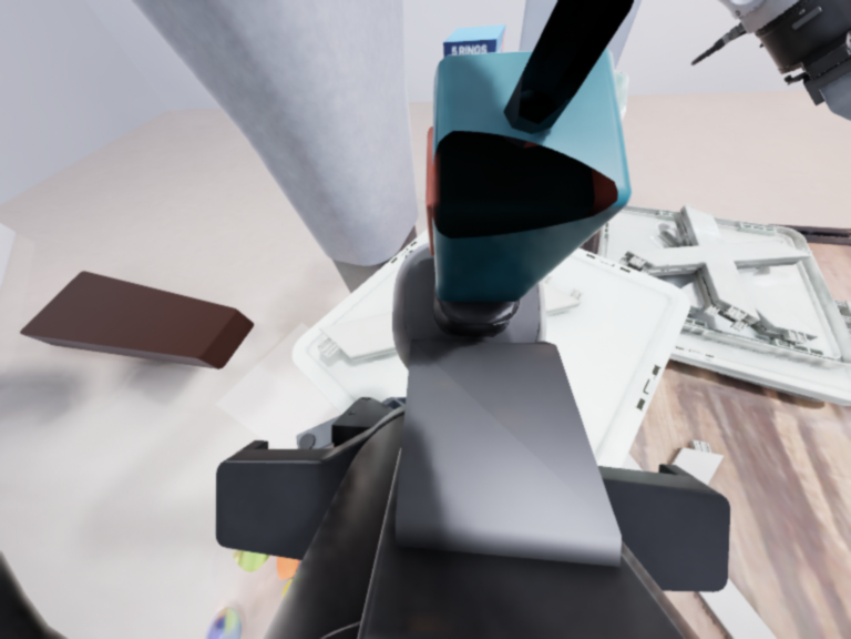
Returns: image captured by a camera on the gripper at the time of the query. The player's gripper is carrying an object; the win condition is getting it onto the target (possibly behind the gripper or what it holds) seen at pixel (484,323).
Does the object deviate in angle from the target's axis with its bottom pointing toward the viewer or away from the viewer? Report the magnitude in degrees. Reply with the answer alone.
Away, 1°

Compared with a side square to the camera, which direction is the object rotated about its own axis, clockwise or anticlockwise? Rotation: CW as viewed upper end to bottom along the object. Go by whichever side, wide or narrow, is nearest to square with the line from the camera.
Clockwise

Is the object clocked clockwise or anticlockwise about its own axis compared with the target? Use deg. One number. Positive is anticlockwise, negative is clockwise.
0

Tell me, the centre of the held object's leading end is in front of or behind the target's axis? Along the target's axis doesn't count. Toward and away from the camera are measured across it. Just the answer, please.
In front

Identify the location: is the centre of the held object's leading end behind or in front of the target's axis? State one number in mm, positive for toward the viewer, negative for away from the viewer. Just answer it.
+5

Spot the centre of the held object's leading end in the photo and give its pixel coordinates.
(449, 320)

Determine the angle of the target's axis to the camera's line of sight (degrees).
32°

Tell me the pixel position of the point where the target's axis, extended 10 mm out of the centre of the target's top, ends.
(485, 316)

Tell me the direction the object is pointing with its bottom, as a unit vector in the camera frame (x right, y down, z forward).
[0.05, 0.51, 0.86]

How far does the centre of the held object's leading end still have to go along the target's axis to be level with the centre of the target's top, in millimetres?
9 mm

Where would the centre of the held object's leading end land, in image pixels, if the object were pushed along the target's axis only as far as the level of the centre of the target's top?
(450, 325)
